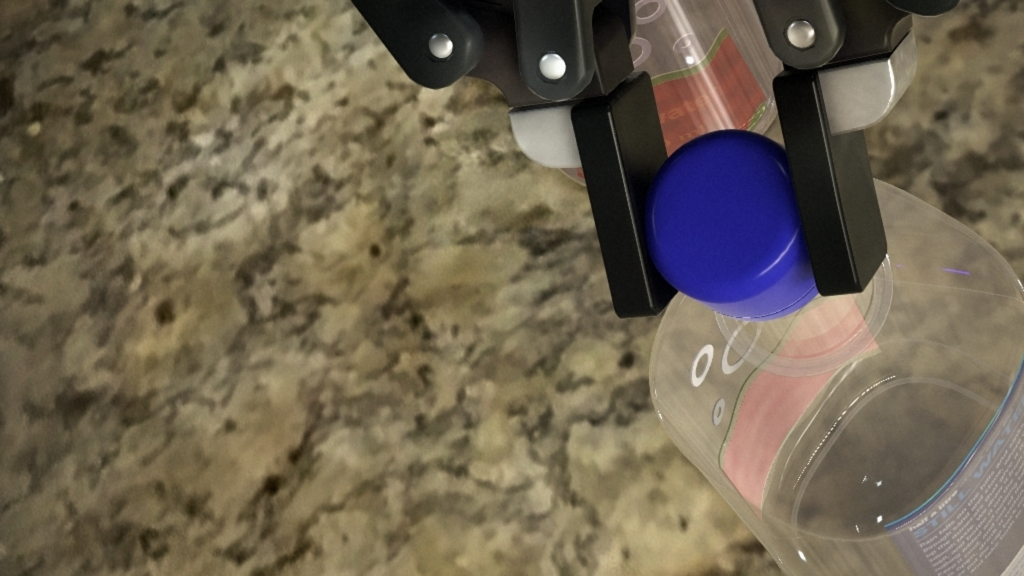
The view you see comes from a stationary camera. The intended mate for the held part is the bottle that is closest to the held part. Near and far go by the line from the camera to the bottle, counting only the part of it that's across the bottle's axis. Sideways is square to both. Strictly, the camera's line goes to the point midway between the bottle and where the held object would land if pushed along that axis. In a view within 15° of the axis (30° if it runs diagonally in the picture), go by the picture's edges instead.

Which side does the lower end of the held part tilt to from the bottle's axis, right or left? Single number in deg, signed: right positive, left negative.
12

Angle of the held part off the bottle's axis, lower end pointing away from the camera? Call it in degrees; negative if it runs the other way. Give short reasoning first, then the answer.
Lower end at [760, 234]
10 mm back along its center line: [739, 223]
If it were straight, that would be at [748, 213]
The difference has a component of 4.1 px toward the camera
At about 5.54 px/mm, that's 4.1 / 5.54 = 0.7 mm
Its back end leans asin(0.7 / 10) = 4° that way, so its lower end points away from the camera
Answer: 4

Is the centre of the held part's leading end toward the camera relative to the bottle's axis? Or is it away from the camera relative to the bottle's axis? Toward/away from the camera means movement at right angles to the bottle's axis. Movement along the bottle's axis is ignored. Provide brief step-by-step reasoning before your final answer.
Lower end at [760, 234], bottle at [778, 248]
Gap along the axis ≈ 3.1 mm
Pushed straight on, it lands at [764, 240]
Its miss has a component of 14.3 px away from the camera
Scale that way ≈ 5.44 px/mm
Offset = 14.3 / 5.44 = 2.6 mm
Answer: away

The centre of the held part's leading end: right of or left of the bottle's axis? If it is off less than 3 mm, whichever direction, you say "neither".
neither

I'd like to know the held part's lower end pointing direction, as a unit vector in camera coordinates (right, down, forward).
[0.42, 0.16, 0.89]

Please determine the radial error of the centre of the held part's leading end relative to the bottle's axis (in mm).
3.0
